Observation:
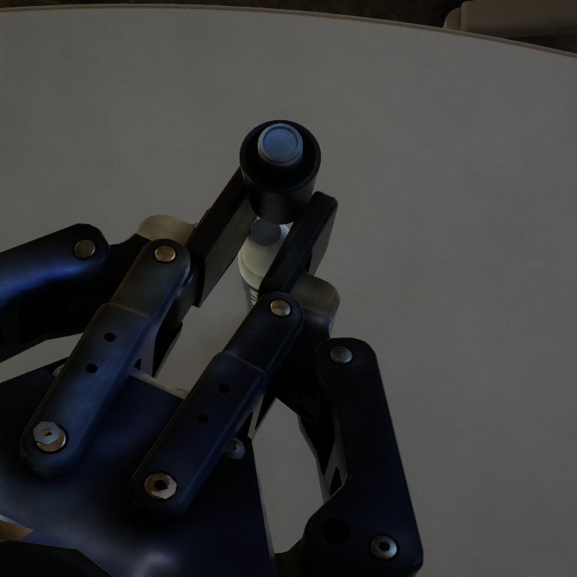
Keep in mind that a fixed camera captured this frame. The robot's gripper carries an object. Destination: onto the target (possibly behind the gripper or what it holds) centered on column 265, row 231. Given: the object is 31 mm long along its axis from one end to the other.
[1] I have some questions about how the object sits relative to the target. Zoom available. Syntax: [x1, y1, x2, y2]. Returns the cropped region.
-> [230, 130, 390, 290]
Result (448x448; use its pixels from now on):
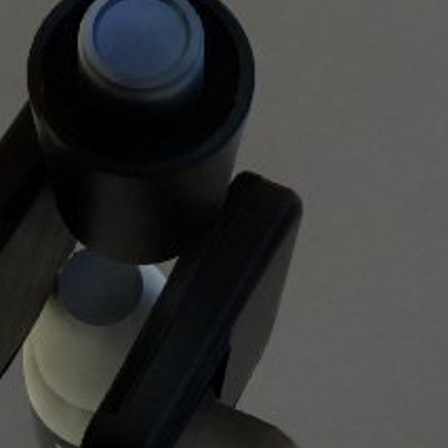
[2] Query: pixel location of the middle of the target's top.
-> (100, 285)
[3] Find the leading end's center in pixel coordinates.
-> (139, 189)
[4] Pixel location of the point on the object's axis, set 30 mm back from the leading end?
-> (141, 36)
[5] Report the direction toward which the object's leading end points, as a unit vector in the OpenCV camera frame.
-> [-0.01, 0.34, 0.94]
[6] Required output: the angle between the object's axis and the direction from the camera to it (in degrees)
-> 24 deg
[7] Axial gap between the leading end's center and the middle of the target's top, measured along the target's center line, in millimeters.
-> 15 mm
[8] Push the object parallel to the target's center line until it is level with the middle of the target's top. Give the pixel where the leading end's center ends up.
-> (142, 243)
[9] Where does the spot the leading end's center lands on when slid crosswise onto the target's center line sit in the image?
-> (95, 233)
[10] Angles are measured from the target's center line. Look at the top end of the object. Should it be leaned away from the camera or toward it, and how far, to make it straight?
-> Toward the camera, 5 degrees
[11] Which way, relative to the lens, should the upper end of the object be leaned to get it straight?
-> Toward the lens
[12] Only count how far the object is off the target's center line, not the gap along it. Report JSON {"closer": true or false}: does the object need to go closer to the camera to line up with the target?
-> {"closer": true}
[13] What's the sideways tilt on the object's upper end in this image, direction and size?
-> Right, 2°
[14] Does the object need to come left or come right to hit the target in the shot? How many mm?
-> Left, 4 mm
